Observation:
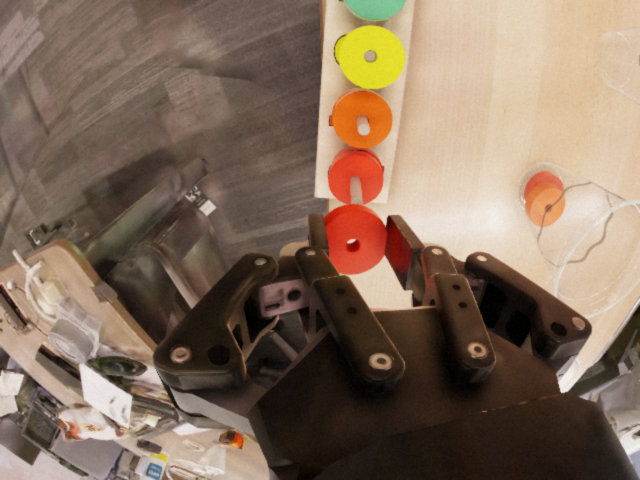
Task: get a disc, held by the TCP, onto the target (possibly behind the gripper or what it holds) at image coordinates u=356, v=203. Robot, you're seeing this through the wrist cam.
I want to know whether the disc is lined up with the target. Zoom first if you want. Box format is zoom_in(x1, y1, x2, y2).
zoom_in(300, 180, 400, 280)
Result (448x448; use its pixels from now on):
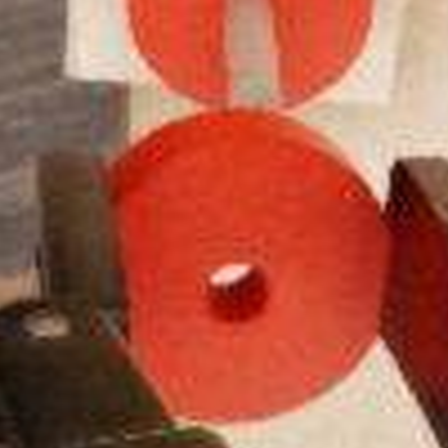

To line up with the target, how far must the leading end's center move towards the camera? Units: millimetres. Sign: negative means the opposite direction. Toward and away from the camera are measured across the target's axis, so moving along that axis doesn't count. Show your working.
Leading end at (227, 250), target at (254, 105)
Gap along the axis ≈ 20.4 mm
Pushed straight on, it lands at (224, 164)
Its miss has a component of 57.9 px further from the camera
Scale that way ≈ 6.74 px/mm
Offset = 57.9 / 6.74 = 8.6 mm
Final answer: 8.6

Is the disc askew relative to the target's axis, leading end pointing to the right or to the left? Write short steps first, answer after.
Leading end at (227, 250)
10 mm back along its center line: (242, 289)
If it were straight, that would be at (228, 299)
The difference has a component of 14.5 px to the right
At about 8.79 px/mm, that's 14.5 / 8.79 = 1.6 mm
Its back end leans asin(1.6 / 10) = 9° that way, so its leading end points to the left
Final answer: left

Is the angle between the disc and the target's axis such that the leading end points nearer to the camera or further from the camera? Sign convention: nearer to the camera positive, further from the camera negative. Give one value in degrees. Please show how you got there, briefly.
Leading end at (227, 250)
10 mm back along its center line: (242, 289)
If it were straight, that would be at (228, 299)
The difference has a component of 8.0 px nearer to the camera
At about 7.2 px/mm, that's 8.0 / 7.2 = 1.1 mm
Its back end leans asin(1.1 / 10) = 6° that way, so its leading end points further from the camera
Final answer: -6
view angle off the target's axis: 28 degrees
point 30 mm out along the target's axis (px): (263, 231)
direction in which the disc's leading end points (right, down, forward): [-0.09, -0.45, 0.89]
